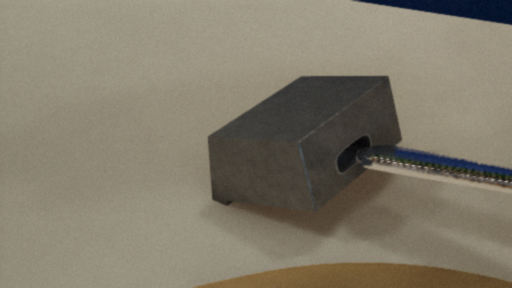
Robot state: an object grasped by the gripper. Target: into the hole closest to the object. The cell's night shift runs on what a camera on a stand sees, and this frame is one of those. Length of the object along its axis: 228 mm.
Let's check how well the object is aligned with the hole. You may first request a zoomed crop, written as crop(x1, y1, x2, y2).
crop(312, 40, 512, 240)
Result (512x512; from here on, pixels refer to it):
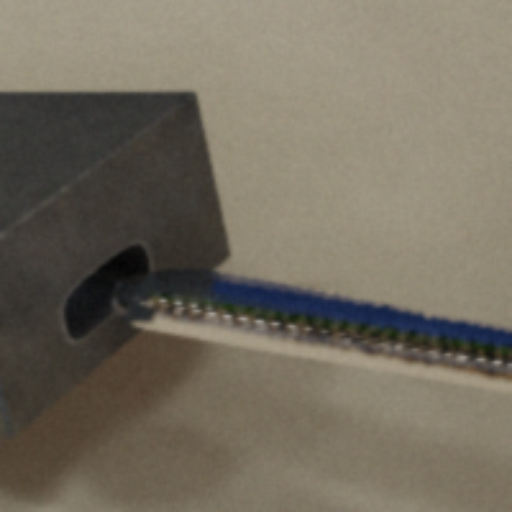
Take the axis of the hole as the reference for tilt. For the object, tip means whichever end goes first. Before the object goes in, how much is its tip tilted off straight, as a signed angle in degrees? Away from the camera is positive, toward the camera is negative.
-4°
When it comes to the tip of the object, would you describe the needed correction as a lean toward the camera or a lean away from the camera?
Away
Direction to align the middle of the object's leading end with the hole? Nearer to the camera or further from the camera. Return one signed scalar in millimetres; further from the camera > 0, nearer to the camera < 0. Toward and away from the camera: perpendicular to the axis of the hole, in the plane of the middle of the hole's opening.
-3.9
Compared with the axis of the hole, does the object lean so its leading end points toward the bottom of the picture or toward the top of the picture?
Up
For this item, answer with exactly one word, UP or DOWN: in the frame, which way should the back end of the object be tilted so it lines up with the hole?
UP
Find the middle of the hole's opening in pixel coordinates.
(107, 289)
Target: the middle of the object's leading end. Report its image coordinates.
(126, 288)
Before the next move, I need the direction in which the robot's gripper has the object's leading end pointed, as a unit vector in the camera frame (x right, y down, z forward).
[-0.78, -0.16, 0.60]
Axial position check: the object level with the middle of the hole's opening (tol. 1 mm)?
Yes
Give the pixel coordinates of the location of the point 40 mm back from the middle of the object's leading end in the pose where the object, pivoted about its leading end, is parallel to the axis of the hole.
(386, 305)
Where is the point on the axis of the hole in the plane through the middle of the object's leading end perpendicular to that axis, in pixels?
(110, 289)
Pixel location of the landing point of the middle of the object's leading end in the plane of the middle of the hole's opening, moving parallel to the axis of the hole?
(124, 288)
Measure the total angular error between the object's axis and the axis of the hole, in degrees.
7°
